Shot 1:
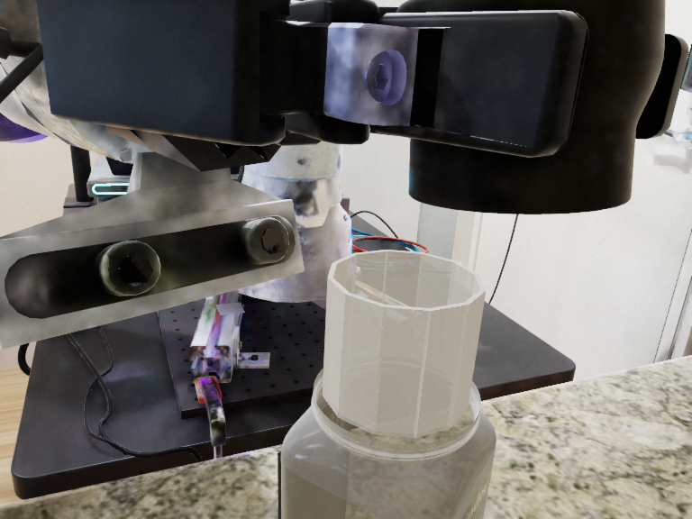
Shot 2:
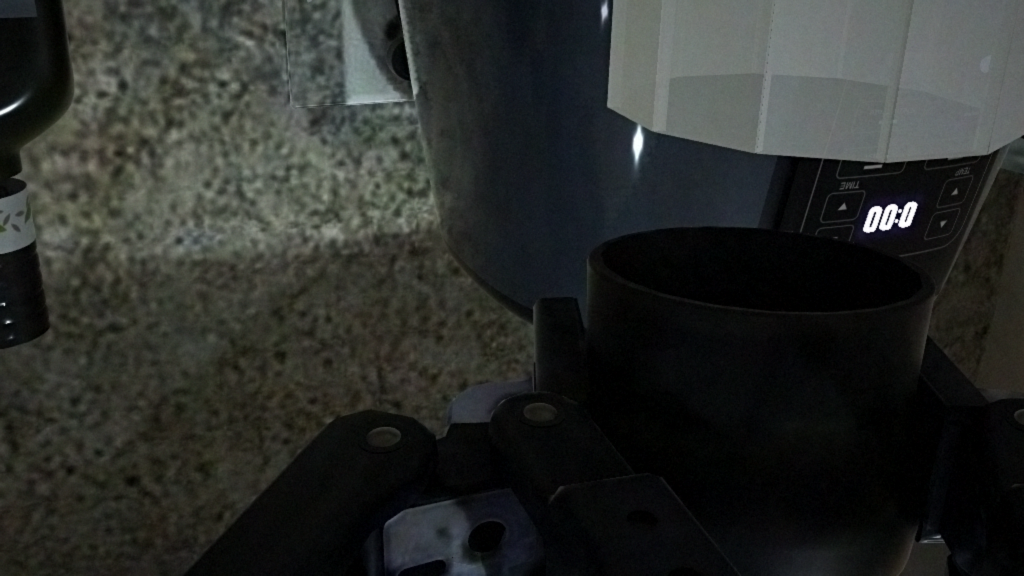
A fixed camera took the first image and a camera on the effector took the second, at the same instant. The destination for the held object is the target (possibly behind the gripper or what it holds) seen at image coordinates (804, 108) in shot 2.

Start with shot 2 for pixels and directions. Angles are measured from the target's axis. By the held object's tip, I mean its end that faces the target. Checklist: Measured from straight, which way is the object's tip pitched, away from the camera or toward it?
The tip is pitched 6° away from the camera.
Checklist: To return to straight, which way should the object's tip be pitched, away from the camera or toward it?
The tip should be pitched 6° toward the camera.
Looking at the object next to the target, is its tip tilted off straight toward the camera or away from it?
Its tip is tilted off away from the camera.
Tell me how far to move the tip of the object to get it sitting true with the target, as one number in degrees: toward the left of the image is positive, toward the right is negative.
-2°
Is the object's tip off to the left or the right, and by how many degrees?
The left, 2°
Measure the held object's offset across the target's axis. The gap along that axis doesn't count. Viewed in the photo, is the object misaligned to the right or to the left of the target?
Left
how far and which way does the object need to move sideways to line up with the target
3.2 mm right
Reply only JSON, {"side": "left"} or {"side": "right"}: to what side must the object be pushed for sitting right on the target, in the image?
{"side": "right"}
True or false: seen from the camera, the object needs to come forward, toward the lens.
True
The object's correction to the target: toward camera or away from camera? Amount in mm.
Toward camera, 25.2 mm.
